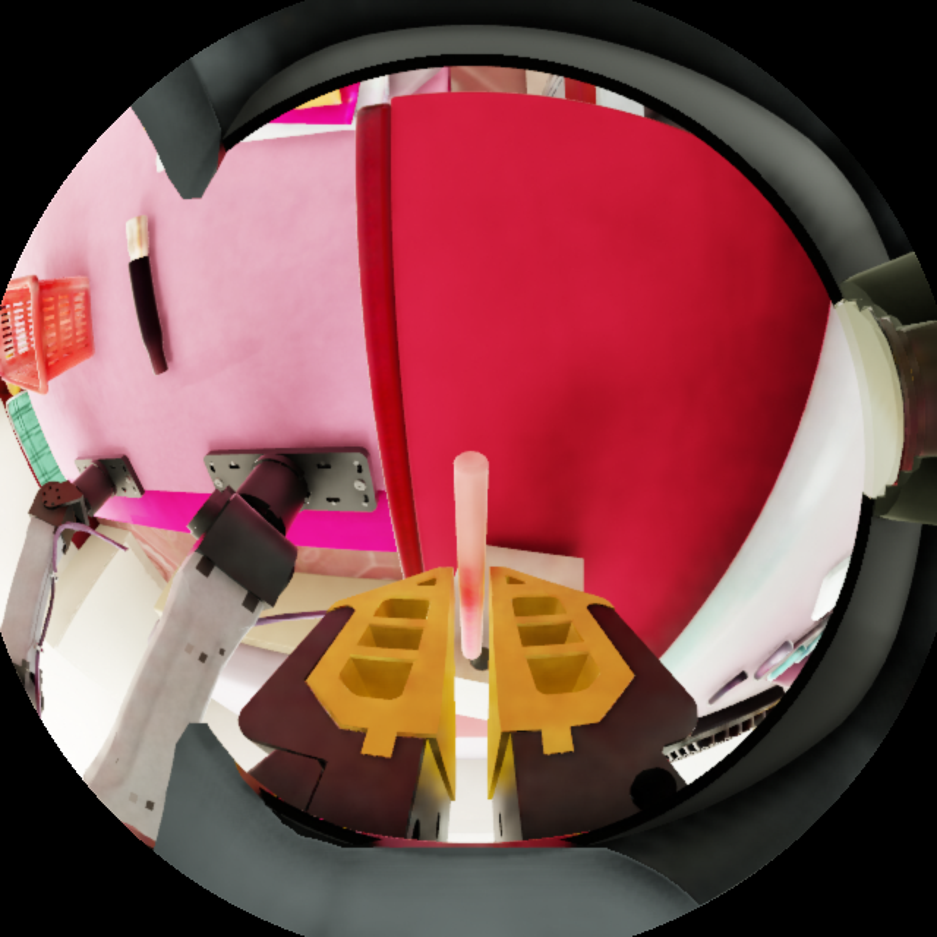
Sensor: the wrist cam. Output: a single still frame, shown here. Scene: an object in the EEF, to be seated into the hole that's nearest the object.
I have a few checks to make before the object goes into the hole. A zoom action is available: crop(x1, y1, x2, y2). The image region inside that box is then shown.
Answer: crop(410, 560, 560, 710)
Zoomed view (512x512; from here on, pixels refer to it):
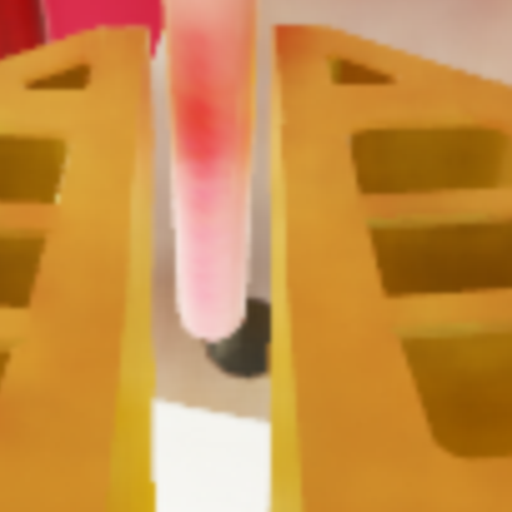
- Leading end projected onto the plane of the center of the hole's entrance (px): (212,332)
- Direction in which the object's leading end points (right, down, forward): [0.01, 0.84, 0.54]
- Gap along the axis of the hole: 6 mm
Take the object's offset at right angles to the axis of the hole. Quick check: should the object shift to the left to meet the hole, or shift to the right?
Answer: It should shift to the right.
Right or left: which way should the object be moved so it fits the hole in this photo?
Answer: right
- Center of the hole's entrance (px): (246,337)
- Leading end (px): (212,311)
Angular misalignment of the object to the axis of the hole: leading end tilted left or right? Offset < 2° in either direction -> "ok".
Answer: ok
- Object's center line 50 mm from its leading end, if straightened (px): (213,26)
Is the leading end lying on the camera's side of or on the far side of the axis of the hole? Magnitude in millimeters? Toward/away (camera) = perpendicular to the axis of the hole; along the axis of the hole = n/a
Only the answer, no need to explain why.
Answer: Far side, 1 mm
